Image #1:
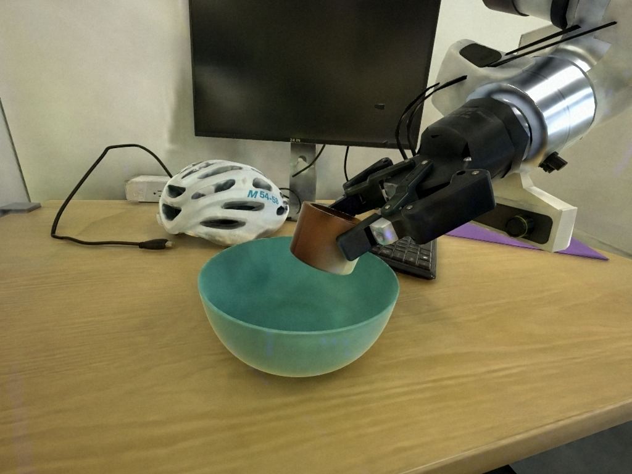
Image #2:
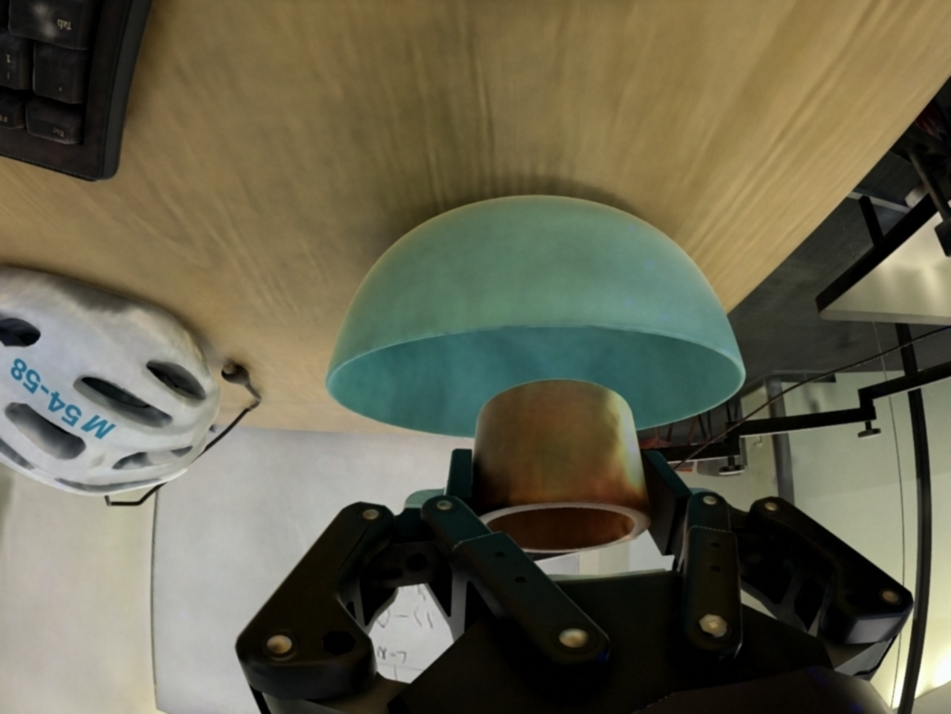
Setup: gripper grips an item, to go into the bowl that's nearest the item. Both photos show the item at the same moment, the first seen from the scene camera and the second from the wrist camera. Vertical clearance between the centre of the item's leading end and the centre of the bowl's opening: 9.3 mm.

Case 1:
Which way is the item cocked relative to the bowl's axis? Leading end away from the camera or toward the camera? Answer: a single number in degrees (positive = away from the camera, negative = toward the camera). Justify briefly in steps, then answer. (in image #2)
If it were straight, the item would be seen about 78° from end-on
It's seen about 60° from end-on
Its tail end leans 78 - 60 = 18° toward the camera, so its leading end points away from the camera
Answer: +18
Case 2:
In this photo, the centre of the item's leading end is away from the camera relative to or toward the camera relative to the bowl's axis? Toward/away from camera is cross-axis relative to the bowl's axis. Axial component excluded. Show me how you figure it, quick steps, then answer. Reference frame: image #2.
Image #2: leading end at [554, 419], bowl at [536, 405]
Image #1: leading end at [320, 260], bowl at [301, 268]
Let g be the gap along the axis, d the offset away from image #2's camera, and s the offset to the right in image #2
s ≈ 7.0 mm
In image #2 it looks 5.6 mm out along the axis: 0.97 g + 0.23 d = 5.6
In image #1 it looks 16.6 mm across the axis (right is positive): -0.93 d + 0.38 s = 16.6
Solving: g = 9.3 mm, d = -15.0 mm
Answer: Toward
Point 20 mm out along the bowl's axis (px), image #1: [302, 247]
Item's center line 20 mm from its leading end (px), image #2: [555, 467]
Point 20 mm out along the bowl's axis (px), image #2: [537, 453]
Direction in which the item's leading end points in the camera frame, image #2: [0.06, -0.80, 0.60]
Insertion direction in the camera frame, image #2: [0.02, -0.94, 0.33]
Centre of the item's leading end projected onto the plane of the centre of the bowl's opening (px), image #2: [553, 395]
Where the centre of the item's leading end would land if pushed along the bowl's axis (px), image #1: [319, 269]
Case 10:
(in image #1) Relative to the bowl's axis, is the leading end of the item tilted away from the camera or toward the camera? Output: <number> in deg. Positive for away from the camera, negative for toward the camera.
-7
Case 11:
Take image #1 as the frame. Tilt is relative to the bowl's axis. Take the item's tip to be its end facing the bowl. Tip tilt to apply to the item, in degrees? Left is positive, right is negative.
-17°
